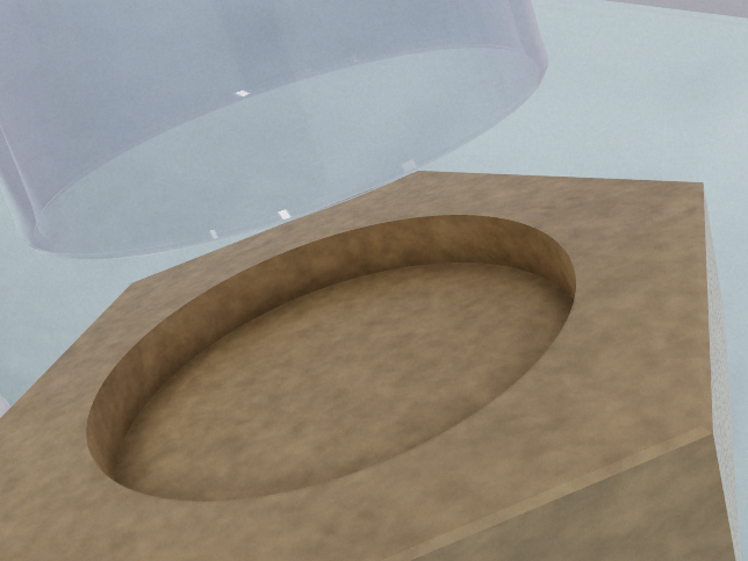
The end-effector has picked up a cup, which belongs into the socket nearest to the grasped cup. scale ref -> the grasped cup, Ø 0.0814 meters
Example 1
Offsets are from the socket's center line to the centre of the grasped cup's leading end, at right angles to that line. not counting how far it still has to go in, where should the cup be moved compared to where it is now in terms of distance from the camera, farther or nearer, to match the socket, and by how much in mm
farther, 2.7 mm
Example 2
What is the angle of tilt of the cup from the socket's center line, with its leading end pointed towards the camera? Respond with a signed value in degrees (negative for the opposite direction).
0.9
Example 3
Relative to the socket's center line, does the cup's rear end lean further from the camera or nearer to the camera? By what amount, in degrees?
0.9° further
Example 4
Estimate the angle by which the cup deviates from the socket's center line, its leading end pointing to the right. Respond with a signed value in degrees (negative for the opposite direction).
-1.3
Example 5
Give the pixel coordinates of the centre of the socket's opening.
(323, 331)
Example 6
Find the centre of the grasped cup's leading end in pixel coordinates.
(283, 139)
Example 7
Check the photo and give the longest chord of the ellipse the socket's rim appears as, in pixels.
518
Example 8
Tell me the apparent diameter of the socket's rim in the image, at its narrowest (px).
231
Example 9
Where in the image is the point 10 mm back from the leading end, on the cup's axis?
(261, 75)
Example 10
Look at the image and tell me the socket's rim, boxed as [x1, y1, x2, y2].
[86, 215, 574, 501]
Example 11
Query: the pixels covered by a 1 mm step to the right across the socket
5.9
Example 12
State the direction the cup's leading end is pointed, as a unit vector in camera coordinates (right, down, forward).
[0.29, 0.85, 0.43]
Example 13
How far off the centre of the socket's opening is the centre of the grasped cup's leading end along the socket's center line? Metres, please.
0.0338 m
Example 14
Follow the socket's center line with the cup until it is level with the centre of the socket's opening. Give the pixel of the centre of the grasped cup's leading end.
(353, 327)
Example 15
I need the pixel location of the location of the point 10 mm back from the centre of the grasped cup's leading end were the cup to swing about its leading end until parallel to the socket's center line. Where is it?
(259, 76)
